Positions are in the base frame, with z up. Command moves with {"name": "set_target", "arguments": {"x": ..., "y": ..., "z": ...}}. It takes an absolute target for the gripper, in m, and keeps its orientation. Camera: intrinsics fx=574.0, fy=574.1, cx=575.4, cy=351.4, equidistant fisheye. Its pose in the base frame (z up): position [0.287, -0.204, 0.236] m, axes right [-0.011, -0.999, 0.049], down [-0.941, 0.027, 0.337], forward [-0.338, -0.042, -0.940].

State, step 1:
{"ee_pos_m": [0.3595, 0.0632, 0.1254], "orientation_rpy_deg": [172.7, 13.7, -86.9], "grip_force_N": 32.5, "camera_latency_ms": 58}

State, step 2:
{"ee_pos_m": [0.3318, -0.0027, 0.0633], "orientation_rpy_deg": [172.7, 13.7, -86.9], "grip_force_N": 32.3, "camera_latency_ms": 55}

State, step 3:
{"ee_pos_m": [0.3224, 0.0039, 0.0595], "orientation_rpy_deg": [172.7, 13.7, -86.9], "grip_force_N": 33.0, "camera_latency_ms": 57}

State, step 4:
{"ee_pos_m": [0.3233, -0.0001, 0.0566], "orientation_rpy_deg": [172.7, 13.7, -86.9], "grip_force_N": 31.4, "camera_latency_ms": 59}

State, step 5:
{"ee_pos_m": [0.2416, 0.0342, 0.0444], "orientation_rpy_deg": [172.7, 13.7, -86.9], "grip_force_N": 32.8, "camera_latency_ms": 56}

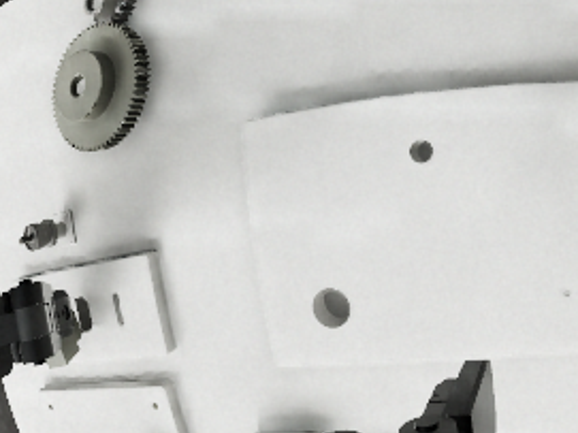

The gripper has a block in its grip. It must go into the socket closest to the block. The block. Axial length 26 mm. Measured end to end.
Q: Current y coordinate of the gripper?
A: 0.0342
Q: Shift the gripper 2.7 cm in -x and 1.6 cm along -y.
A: {"name": "set_target", "arguments": {"x": 0.2146, "y": 0.0182, "z": 0.0444}}
